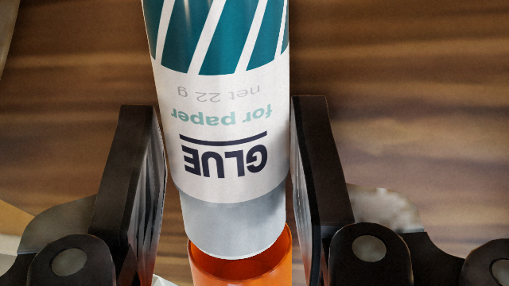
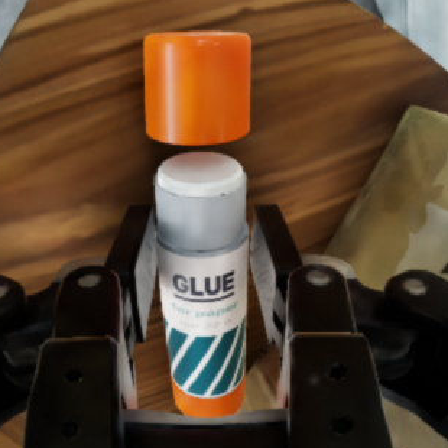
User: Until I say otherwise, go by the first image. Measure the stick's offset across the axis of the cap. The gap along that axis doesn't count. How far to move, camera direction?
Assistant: 4 mm away from the camera.

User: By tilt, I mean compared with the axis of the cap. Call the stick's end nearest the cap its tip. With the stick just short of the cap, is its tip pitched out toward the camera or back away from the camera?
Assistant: Out toward the camera
